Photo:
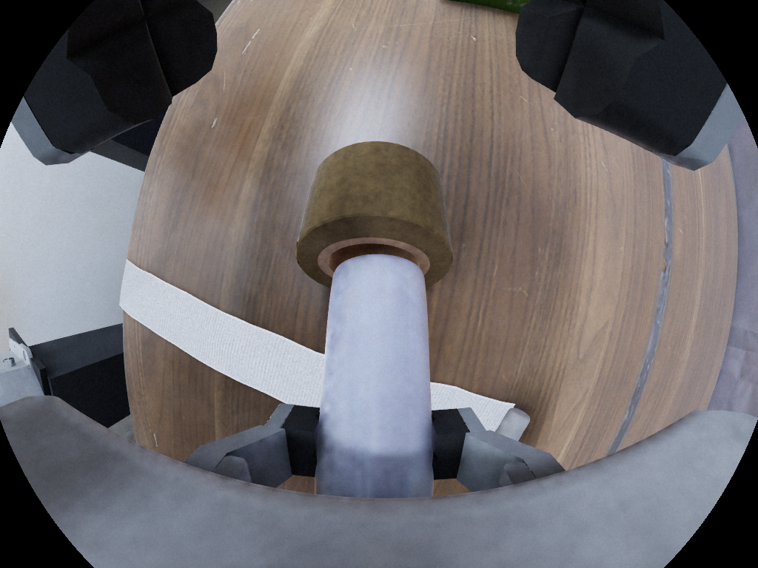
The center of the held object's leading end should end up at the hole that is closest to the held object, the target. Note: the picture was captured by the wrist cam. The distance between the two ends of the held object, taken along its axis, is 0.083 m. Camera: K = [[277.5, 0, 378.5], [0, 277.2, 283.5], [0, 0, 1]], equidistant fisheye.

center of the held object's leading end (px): [378, 276]
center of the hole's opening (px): [373, 265]
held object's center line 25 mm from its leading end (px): [377, 337]
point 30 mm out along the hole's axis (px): [370, 340]
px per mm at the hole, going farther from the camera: 1.3
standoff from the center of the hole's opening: 4 mm
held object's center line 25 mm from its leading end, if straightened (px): [376, 339]
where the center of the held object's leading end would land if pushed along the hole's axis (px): [379, 266]
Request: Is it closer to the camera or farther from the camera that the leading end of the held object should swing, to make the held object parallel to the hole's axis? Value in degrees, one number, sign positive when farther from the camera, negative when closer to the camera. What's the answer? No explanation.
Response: -6
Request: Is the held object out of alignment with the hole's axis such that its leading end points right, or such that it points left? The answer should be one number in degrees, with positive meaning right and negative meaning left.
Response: -1
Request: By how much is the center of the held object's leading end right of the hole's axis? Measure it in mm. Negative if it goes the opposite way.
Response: 2
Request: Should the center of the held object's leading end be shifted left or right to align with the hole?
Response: left
